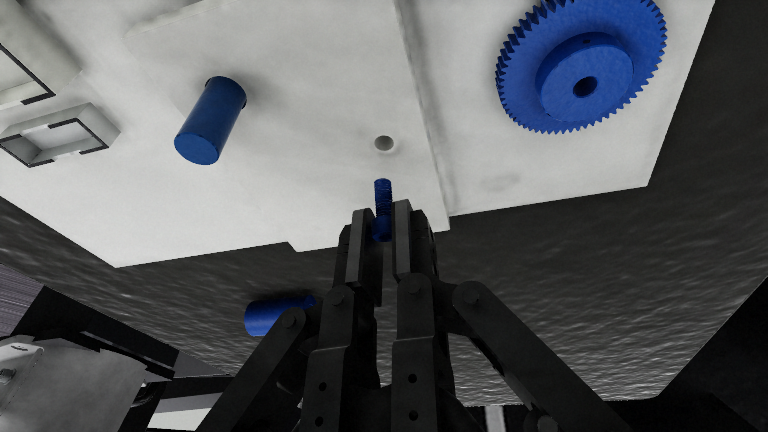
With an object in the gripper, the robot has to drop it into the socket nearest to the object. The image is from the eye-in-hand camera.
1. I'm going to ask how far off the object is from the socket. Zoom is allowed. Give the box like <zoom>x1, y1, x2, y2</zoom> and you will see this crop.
<zoom>300, 110, 470, 280</zoom>
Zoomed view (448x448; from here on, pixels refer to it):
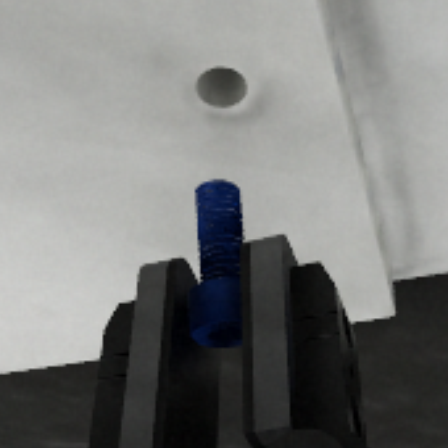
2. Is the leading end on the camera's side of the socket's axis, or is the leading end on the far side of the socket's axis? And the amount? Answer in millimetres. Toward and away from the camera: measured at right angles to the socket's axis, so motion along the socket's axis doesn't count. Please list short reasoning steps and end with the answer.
Leading end at (217, 190), socket at (221, 88)
Gap along the axis ≈ 20.2 mm
Pushed straight in, it lands at (221, 111)
Its miss has a component of 22.9 px away from the camera
Scale that way ≈ 4.27 px/mm
Offset = 22.9 / 4.27 = 5.4 mm
Answer: 5.4 mm to the far side
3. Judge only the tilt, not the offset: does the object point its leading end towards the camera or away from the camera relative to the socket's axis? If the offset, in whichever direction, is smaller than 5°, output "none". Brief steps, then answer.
If it were straight, the object would be seen about 46° from end-on
It's seen about 61° from end-on
Its back end leans 61 - 46 = 15° away from the camera, so its leading end points towards the camera
Answer: Towards
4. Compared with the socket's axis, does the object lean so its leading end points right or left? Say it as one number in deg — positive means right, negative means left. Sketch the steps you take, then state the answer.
Leading end at (217, 190)
20 mm back along its center line: (225, 298)
If it were straight, that would be at (213, 280)
The difference has a component of 12.3 px right
At about 6.25 px/mm, that's 12.3 / 6.25 = 2.0 mm
Its back end leans asin(2.0 / 20) = 6° that way, so its leading end points left
Answer: -6
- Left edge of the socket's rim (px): (196, 87)
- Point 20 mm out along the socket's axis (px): (218, 166)
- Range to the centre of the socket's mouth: 17.8 cm
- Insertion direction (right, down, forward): [0.03, -0.77, 0.63]
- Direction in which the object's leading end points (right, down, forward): [-0.06, -0.92, 0.40]
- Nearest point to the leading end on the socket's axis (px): (218, 167)
